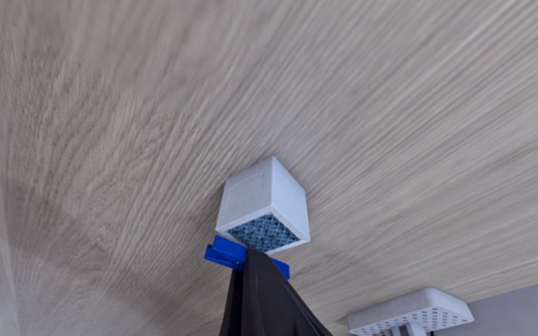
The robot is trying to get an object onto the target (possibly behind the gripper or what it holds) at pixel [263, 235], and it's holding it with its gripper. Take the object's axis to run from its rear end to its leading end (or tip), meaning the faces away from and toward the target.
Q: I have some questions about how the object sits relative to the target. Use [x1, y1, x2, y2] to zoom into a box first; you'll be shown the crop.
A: [140, 100, 330, 290]
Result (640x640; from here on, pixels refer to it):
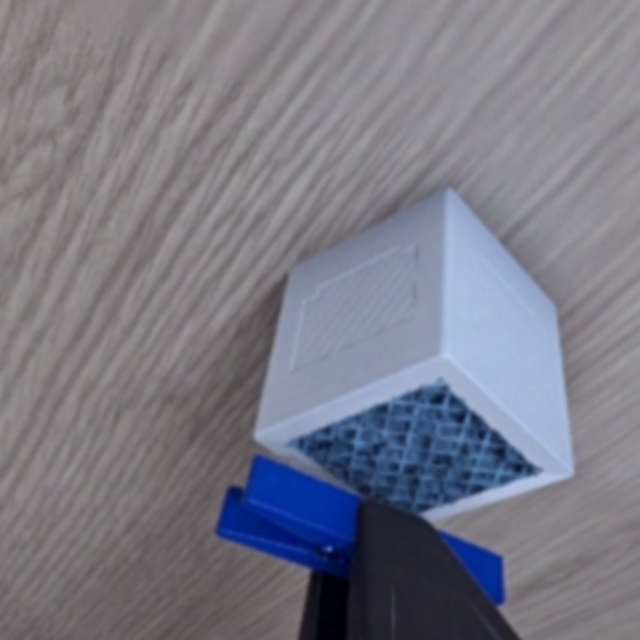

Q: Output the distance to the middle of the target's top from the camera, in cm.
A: 14.0 cm

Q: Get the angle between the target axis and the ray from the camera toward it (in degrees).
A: 58

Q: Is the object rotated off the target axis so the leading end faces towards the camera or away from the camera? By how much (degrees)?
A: 5° away

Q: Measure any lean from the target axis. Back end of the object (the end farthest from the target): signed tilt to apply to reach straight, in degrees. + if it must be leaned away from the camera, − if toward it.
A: 5°

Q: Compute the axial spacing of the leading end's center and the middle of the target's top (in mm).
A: 11.6

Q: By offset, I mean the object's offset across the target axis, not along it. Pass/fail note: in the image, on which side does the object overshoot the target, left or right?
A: Left

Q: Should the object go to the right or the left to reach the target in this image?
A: The right

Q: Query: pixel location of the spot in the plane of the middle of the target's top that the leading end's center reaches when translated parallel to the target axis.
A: [378, 454]

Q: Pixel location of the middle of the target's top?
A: [416, 457]

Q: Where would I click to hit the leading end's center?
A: [372, 520]

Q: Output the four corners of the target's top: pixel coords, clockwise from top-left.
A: [247, 437], [446, 351], [579, 476], [393, 536]
